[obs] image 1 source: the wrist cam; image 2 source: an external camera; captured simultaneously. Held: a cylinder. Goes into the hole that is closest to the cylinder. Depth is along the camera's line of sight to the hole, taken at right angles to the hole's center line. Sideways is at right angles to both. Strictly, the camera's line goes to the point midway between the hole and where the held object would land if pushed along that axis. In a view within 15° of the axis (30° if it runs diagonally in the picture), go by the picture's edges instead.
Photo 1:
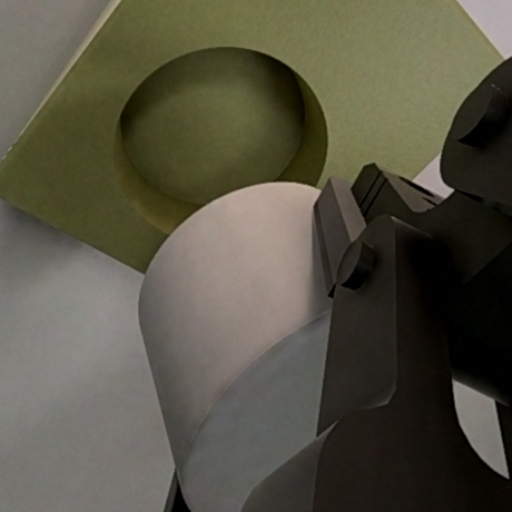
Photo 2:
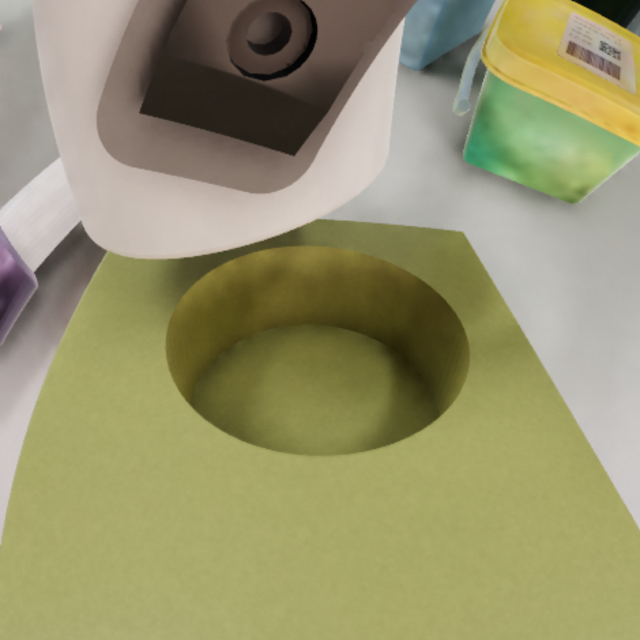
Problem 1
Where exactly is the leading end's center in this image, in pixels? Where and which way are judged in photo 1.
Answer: [254, 283]
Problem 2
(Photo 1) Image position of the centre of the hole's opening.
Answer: [225, 154]
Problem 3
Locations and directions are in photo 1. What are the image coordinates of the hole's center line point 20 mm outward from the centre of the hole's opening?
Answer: [236, 192]
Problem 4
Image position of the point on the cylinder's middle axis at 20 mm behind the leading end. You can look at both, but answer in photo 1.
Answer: [293, 347]
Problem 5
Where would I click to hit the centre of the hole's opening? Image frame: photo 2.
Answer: [319, 324]
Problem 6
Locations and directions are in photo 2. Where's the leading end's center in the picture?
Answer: [232, 161]
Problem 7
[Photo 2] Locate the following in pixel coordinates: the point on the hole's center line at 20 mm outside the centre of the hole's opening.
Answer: [332, 219]
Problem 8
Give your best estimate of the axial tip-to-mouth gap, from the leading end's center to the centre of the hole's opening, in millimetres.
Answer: 23 mm
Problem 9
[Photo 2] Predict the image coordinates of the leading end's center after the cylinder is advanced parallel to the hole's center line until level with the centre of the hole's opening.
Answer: [229, 276]
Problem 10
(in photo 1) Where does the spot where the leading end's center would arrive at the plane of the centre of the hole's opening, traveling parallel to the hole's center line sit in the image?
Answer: [240, 228]
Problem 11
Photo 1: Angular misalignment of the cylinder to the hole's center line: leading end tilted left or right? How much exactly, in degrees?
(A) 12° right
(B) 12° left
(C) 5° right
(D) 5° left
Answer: B
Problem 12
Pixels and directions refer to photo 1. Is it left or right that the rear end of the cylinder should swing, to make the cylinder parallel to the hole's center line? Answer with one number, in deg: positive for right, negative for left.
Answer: -12
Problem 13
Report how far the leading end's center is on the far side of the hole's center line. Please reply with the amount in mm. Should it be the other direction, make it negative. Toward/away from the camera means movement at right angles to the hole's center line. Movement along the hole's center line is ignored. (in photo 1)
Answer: +23
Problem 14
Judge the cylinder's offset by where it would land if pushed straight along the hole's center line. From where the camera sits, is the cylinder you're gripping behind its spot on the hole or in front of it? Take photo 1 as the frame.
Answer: Behind
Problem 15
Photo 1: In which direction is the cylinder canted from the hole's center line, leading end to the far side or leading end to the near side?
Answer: near side
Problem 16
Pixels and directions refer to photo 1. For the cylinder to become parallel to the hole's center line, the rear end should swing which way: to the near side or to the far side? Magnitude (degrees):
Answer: near side, 4°
